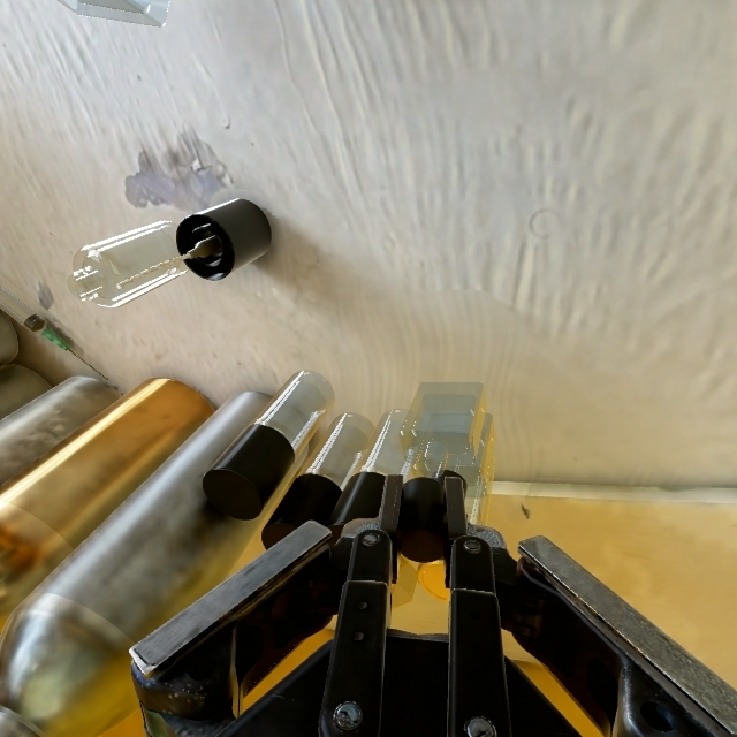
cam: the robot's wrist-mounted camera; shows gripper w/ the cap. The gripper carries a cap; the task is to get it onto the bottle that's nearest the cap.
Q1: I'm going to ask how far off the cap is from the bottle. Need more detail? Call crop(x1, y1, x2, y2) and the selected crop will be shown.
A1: crop(360, 440, 520, 600)
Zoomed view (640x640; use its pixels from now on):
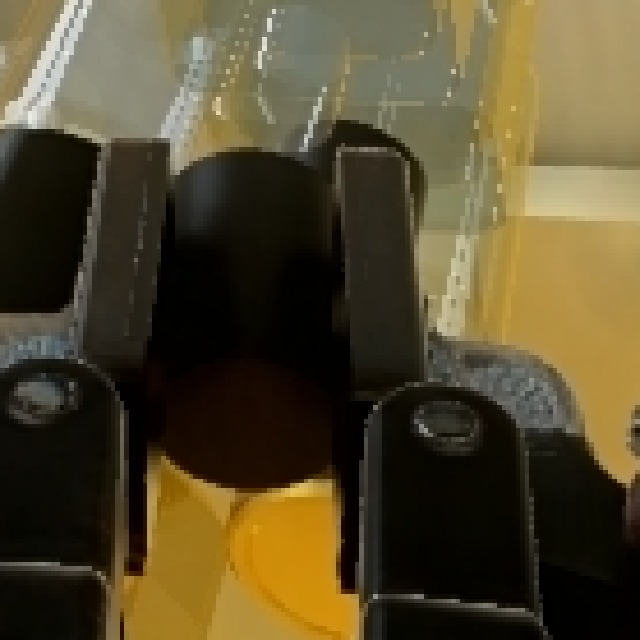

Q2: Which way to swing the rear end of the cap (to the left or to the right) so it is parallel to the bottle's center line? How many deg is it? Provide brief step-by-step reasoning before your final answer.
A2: Leading end at (251, 215)
20 mm back along its center line: (247, 365)
If it were straight, that would be at (207, 358)
The difference has a component of 40.3 px to the right
At about 10.4 px/mm, that's 40.3 / 10.4 = 3.9 mm
Its rear end leans asin(3.9 / 20) = 11° that way, so its leading end points to the left
=> 11 degrees left
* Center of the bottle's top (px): (280, 109)
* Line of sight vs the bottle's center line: 43 degrees
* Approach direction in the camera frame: [0.31, -0.49, 0.82]
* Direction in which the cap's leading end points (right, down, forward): [0.12, -0.51, 0.85]
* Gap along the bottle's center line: 17.1 mm
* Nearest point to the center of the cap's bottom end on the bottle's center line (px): (248, 214)
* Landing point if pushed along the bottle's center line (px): (283, 110)
